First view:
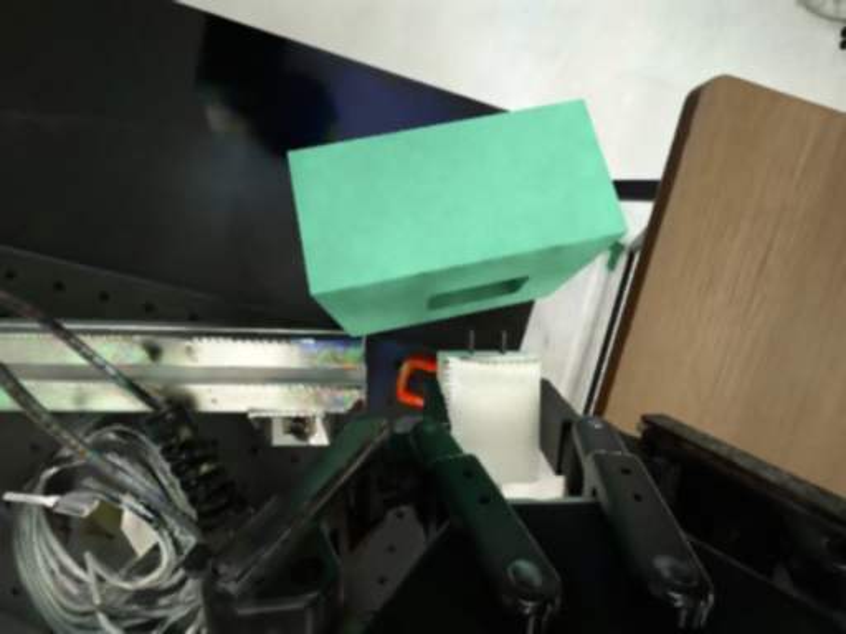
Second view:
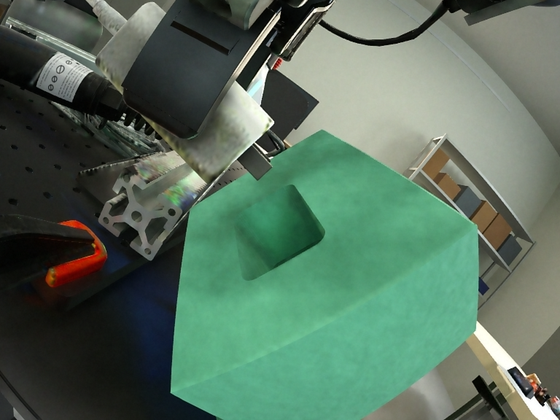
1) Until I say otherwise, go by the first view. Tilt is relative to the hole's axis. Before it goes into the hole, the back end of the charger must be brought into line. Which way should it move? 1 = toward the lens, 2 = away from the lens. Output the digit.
1
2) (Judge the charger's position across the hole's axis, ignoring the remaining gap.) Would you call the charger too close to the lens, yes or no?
Yes
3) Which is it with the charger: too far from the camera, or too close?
Too close to the camera, 7.6 mm.
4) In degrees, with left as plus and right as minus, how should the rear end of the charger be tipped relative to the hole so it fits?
-14°
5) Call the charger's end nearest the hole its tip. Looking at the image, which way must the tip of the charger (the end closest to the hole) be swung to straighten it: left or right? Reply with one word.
left
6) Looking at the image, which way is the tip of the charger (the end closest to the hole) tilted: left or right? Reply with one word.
right
